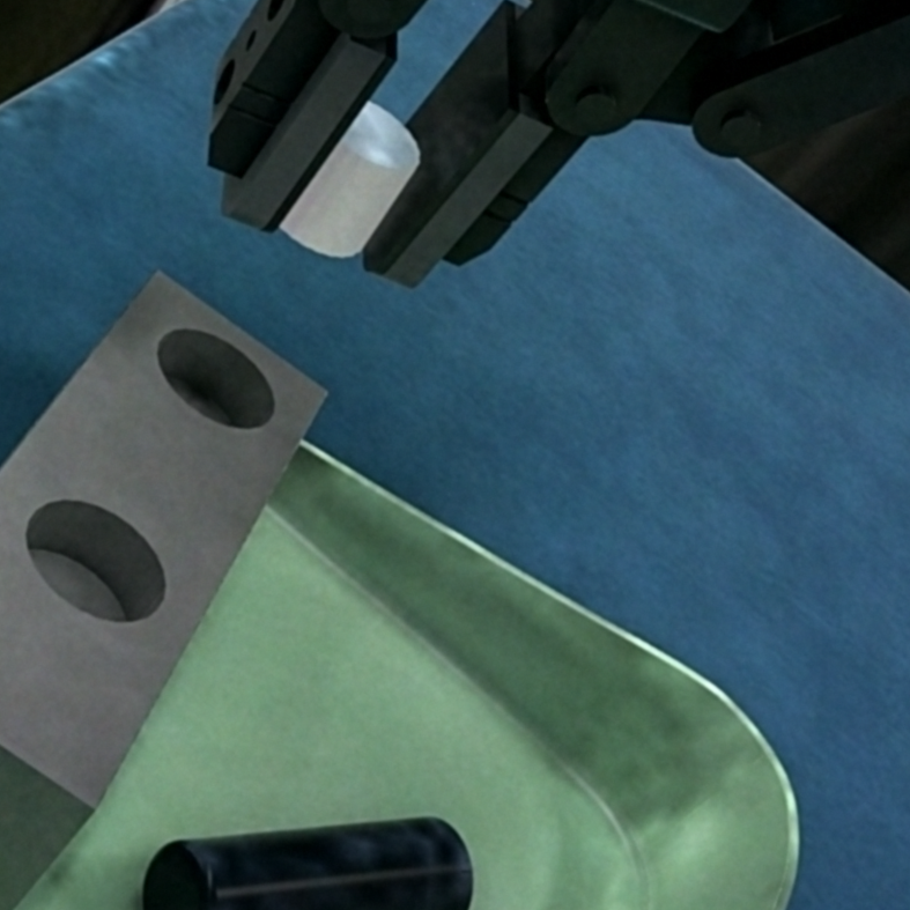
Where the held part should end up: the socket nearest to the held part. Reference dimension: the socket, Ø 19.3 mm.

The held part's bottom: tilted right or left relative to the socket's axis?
Right
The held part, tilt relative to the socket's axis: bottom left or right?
Right
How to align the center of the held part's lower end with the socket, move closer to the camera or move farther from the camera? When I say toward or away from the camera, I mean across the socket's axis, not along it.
Closer
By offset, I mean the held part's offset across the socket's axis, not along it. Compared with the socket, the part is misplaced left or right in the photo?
Left
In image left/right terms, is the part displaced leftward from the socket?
Yes
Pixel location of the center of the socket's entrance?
(216,378)
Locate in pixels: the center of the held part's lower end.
(313,218)
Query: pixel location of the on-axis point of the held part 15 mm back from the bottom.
(366,137)
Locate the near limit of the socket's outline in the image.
(193,409)
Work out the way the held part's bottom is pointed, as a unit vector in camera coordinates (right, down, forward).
[-0.51, 0.70, 0.50]
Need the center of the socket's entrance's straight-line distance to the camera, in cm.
31.6 cm
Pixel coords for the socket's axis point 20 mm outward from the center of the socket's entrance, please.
(289,281)
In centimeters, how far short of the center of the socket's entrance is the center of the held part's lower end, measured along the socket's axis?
2.91 cm
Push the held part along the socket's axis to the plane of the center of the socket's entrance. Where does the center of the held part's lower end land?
(206,361)
